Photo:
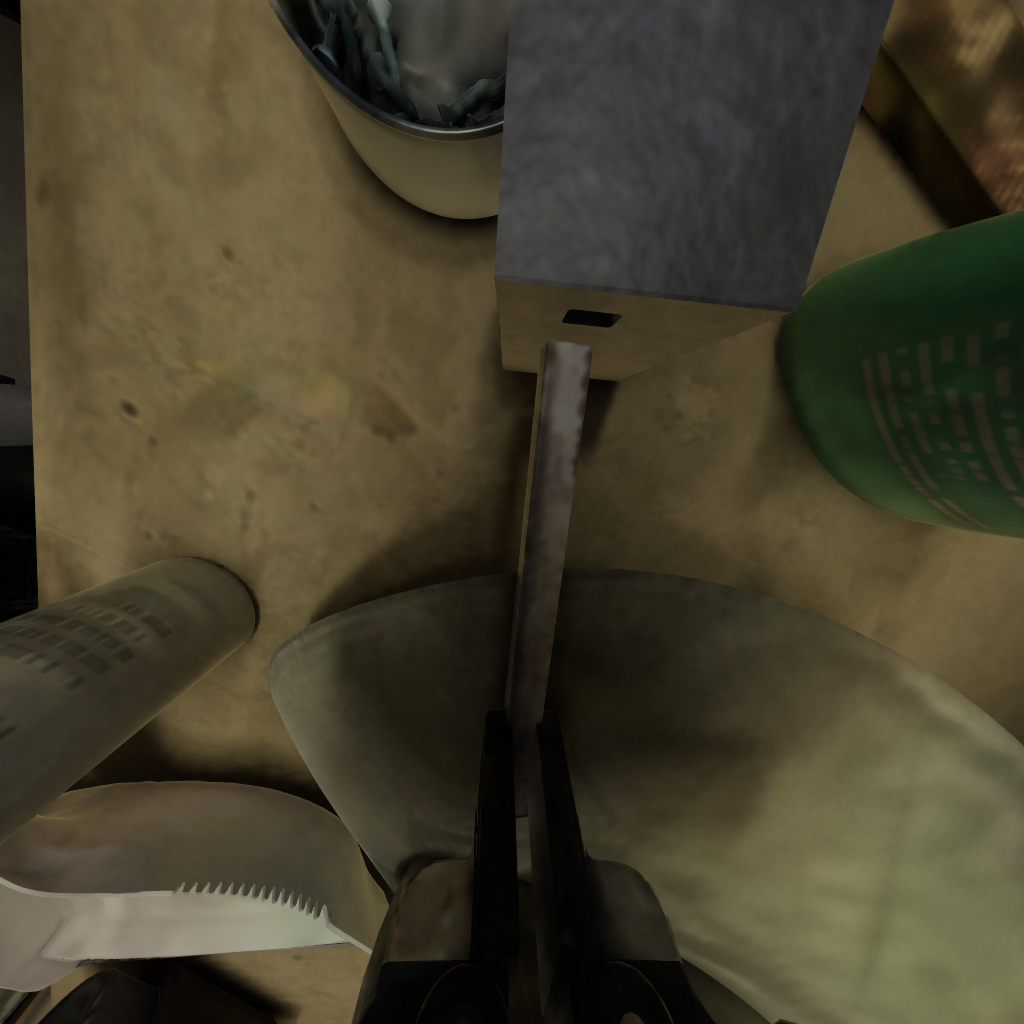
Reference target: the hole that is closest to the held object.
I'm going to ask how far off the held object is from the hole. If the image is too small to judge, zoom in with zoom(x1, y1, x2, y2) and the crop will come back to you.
zoom(410, 230, 660, 480)
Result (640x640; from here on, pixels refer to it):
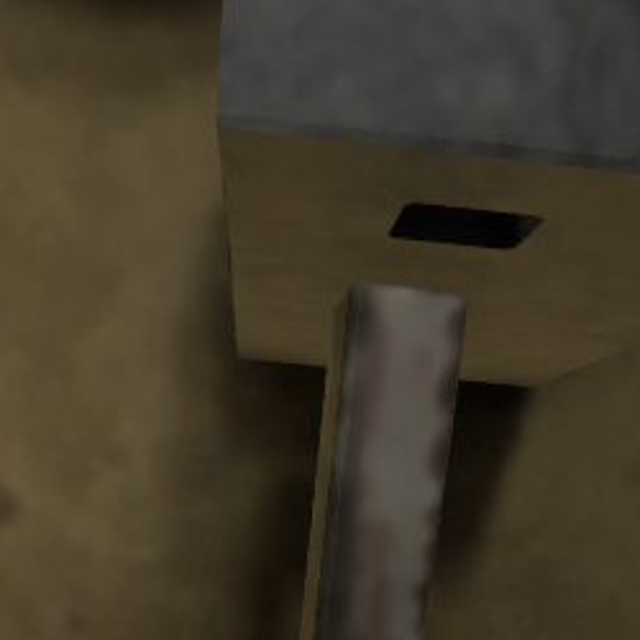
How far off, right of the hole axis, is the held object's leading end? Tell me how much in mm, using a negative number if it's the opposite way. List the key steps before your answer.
Leading end at (399, 298), hole at (462, 227)
Gap along the axis ≈ 5.2 mm
Pushed straight in, it lands at (409, 217)
Its miss has a component of 54.2 px left
Scale that way ≈ 14.03 px/mm
Offset = 54.2 / 14.03 = 3.9 mm
Final answer: -3.9
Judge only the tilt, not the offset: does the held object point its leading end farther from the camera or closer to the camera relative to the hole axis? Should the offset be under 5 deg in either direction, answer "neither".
neither
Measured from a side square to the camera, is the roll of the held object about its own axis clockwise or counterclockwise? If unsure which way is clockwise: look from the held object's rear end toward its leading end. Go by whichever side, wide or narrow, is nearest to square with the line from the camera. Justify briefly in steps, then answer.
Across its leading end, its midline runs from (341, 289) to (456, 306)
Square to the camera, that would run from (339, 294) to (460, 301)
So it's rolled about 16° clockwise
Final answer: clockwise
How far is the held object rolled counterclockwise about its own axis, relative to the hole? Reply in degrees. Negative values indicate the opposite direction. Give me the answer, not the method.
-7
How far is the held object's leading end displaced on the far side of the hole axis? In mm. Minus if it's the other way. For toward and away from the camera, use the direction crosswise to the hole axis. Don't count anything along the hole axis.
-1.6
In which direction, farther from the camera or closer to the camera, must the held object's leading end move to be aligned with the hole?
farther
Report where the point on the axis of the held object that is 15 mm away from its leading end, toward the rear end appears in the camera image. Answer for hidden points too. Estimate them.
(374, 508)
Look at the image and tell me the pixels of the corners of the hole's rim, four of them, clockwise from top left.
(406, 201), (548, 217), (512, 250), (387, 237)
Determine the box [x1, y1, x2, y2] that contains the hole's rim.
[387, 201, 548, 250]
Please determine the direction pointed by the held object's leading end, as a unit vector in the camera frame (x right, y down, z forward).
[0.09, -0.97, -0.23]
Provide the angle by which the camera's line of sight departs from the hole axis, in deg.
73
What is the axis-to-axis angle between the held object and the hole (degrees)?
3
